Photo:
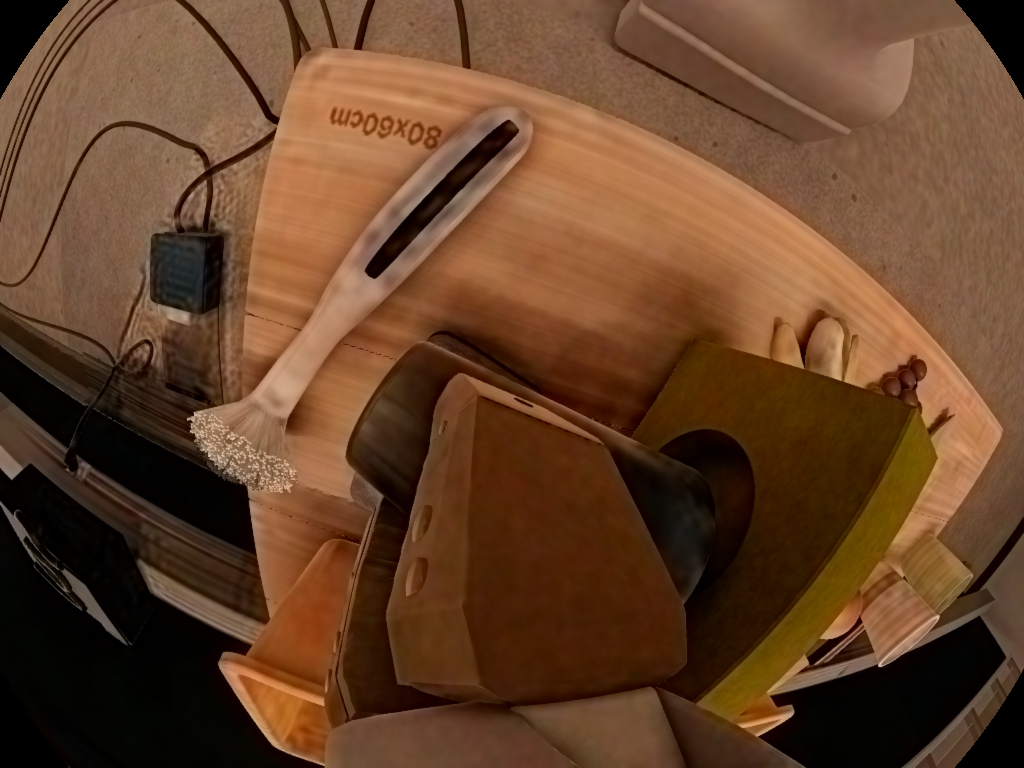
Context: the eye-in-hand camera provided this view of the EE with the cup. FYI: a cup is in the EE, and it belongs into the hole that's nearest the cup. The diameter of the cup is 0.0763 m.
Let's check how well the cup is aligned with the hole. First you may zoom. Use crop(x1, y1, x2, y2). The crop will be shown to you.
crop(270, 168, 870, 768)
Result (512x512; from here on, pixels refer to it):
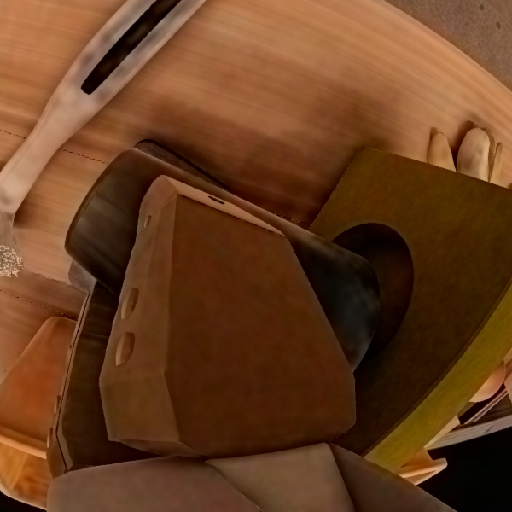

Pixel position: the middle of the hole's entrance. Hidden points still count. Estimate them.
[345, 294]

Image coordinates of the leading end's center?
[315, 328]

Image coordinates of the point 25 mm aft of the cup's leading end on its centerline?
[270, 305]

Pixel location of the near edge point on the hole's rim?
[405, 316]

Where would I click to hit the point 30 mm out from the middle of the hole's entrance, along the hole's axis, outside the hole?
[300, 271]

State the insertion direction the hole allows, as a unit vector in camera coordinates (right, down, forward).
[0.84, 0.49, 0.23]

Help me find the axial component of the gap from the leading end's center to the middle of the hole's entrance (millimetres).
11.7

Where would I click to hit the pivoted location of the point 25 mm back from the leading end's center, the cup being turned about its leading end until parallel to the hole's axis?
[272, 310]

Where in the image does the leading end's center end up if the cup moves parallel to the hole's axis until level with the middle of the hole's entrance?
[332, 335]

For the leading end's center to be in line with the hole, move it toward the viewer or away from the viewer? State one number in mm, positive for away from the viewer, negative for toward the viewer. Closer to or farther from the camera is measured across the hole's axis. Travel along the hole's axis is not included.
4.9

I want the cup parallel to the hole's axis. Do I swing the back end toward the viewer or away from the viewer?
toward

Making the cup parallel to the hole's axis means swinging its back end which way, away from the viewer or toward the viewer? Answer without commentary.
toward
